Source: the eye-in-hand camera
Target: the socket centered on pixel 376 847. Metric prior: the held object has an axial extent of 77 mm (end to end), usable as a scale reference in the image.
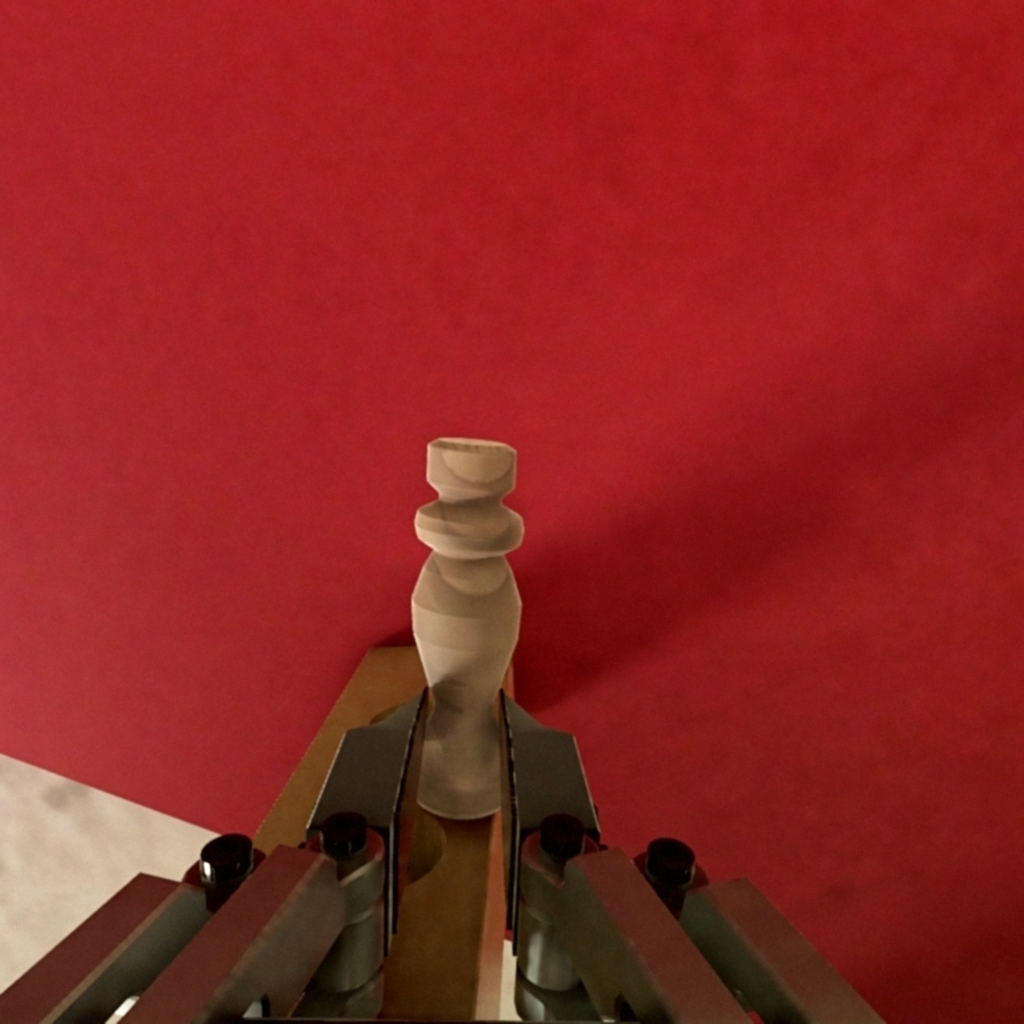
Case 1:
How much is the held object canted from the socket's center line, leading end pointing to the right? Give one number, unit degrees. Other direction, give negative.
-8.1

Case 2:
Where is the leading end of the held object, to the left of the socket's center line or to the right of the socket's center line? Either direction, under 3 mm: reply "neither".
Right

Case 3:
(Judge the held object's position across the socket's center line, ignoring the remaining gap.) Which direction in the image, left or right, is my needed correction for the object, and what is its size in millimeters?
Left, 18.6 mm

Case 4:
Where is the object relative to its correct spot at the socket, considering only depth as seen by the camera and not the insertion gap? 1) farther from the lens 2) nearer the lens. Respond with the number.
1

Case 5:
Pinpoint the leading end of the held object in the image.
[459, 792]

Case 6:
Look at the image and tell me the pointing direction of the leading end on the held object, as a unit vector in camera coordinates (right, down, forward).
[-0.09, 0.98, 0.19]

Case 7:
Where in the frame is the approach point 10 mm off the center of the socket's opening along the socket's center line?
[372, 805]

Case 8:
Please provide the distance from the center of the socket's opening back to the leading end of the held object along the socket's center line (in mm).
6.4 mm

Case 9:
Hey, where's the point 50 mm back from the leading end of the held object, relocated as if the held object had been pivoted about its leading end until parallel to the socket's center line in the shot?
[443, 574]

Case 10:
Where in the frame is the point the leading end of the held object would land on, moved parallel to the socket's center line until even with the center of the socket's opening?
[461, 818]
